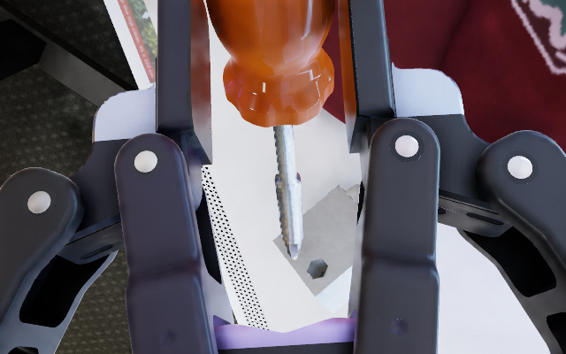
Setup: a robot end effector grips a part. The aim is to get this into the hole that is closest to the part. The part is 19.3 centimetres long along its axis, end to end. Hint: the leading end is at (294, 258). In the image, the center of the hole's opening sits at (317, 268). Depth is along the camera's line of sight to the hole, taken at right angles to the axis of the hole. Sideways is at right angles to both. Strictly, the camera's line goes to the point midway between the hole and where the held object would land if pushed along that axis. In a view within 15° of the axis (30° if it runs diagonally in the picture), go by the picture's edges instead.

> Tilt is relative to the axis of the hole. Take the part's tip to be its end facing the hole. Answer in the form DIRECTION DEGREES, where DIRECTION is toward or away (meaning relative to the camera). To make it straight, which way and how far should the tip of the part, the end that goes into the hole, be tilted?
toward 12
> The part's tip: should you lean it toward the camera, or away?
toward
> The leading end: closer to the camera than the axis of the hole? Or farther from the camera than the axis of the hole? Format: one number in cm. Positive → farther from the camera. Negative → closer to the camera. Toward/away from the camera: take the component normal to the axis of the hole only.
0.18
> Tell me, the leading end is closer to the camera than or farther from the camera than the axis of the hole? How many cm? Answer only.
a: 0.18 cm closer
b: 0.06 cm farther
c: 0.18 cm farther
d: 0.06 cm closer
c
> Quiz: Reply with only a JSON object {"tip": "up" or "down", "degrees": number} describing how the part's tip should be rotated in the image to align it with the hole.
{"tip": "up", "degrees": 17}
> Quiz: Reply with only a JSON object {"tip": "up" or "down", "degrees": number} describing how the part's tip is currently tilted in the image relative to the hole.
{"tip": "down", "degrees": 17}
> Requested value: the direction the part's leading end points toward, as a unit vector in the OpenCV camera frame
[0.06, 0.55, 0.83]
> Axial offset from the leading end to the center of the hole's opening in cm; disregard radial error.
1.69 cm
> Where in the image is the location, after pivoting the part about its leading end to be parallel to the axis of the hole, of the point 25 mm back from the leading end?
(270, 234)
